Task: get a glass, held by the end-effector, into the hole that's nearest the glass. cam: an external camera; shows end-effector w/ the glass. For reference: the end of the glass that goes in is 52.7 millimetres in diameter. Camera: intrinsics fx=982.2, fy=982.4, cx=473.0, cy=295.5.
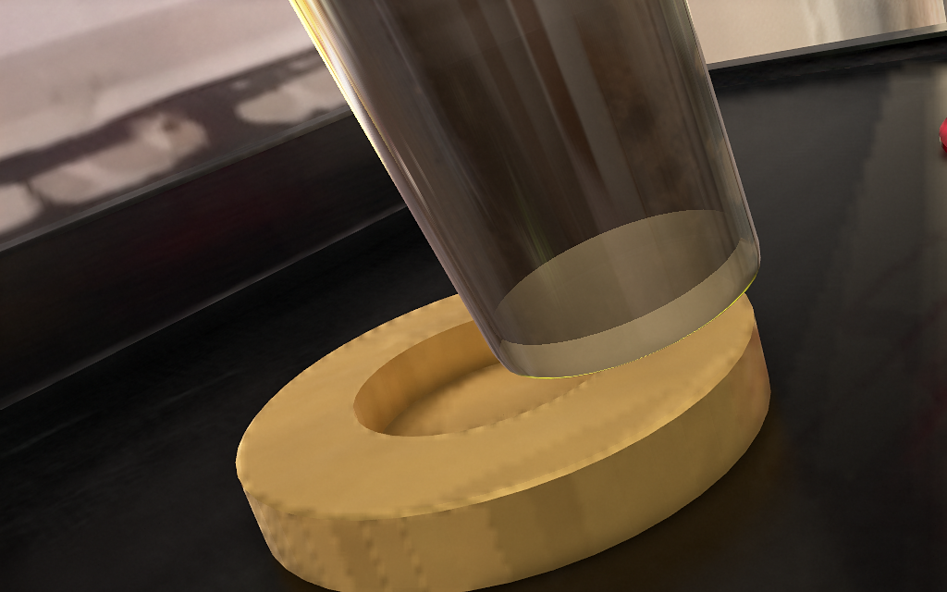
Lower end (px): x=626, y=305
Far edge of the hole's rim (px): x=481, y=317
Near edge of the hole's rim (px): x=492, y=423
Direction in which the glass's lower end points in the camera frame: [0.42, 0.85, 0.31]
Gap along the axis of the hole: 5 mm
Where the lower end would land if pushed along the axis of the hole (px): x=632, y=329
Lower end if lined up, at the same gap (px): x=479, y=341

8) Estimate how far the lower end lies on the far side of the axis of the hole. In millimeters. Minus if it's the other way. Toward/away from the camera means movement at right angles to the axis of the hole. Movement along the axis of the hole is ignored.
-5

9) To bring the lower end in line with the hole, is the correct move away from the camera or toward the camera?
Away

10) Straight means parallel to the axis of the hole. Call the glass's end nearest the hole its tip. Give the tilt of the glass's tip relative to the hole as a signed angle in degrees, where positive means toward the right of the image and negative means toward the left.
+8°

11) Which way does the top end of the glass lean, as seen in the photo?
Left

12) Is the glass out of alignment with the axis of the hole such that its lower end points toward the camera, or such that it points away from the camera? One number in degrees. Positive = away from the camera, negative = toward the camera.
1
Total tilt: 8°
